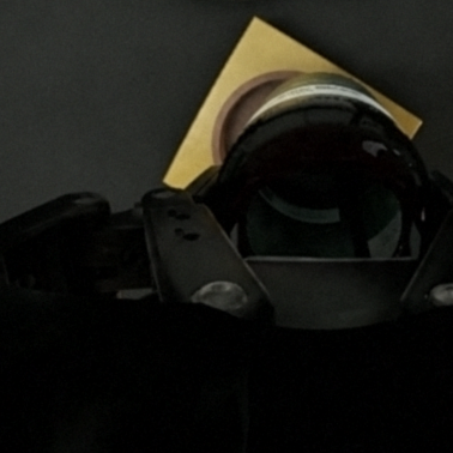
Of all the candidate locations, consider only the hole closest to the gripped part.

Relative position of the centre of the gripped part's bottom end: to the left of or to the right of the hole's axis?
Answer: Right
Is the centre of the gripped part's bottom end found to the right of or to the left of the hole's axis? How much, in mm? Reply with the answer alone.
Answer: 16.8 mm right
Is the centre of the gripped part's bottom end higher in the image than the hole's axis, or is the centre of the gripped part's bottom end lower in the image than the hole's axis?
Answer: Higher
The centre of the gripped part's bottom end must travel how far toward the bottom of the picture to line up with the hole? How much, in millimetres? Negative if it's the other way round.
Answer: 5.2
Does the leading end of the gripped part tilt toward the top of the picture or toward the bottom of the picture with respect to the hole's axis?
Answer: Up
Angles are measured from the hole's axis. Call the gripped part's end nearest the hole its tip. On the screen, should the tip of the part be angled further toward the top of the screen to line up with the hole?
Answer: No
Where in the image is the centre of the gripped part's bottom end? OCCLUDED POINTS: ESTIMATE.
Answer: x=320, y=138
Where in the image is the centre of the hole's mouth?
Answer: x=286, y=147
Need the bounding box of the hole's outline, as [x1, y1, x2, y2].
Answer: [219, 78, 355, 213]
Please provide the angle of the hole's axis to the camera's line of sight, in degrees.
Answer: 12
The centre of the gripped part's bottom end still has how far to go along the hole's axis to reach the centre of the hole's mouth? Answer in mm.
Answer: Hard to tell from nearly end-on: about 0 to 22 mm. A look from the side would help.
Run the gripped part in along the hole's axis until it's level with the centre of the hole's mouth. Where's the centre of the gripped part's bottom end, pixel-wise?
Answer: x=320, y=136
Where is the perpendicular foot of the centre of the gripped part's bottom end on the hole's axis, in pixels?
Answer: x=285, y=149
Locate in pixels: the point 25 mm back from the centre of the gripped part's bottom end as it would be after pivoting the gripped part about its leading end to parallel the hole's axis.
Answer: x=320, y=148
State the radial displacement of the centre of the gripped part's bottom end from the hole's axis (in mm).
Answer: 17.6
